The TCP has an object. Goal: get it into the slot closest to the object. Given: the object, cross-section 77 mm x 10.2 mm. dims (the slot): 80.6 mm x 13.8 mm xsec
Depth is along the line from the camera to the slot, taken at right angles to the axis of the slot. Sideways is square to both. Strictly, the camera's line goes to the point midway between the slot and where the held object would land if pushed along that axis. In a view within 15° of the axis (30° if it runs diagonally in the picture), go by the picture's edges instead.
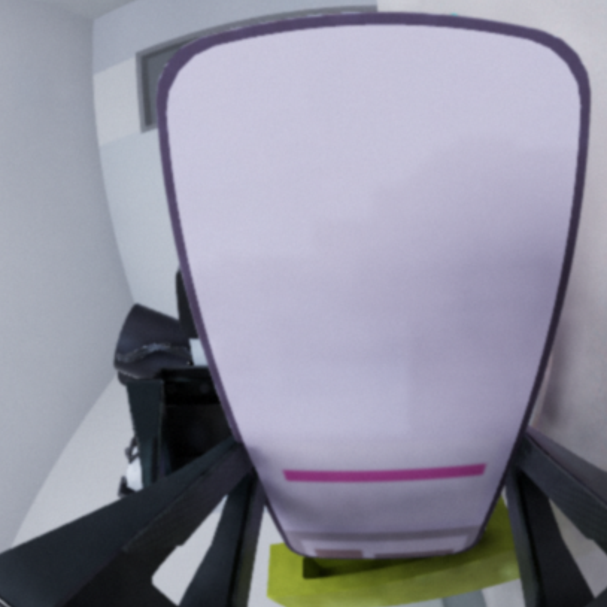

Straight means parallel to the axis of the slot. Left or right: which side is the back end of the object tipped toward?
Right
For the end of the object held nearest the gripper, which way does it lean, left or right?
right
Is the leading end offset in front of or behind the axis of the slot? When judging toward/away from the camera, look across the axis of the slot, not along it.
in front
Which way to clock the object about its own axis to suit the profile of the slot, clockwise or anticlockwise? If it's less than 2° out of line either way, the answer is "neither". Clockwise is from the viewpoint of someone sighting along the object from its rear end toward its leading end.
anticlockwise
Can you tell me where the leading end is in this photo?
(382, 550)
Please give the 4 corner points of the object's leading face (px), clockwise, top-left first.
(304, 539), (460, 535), (463, 554), (302, 558)
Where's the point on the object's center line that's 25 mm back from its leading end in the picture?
(382, 523)
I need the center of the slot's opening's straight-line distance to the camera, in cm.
16.4 cm
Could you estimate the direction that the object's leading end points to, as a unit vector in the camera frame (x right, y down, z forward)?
[0.02, 0.86, 0.52]
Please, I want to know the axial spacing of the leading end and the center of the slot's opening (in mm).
8 mm
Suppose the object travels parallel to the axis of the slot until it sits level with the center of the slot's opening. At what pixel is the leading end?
(387, 556)
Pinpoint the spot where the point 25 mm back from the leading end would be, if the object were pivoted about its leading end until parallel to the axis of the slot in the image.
(365, 525)
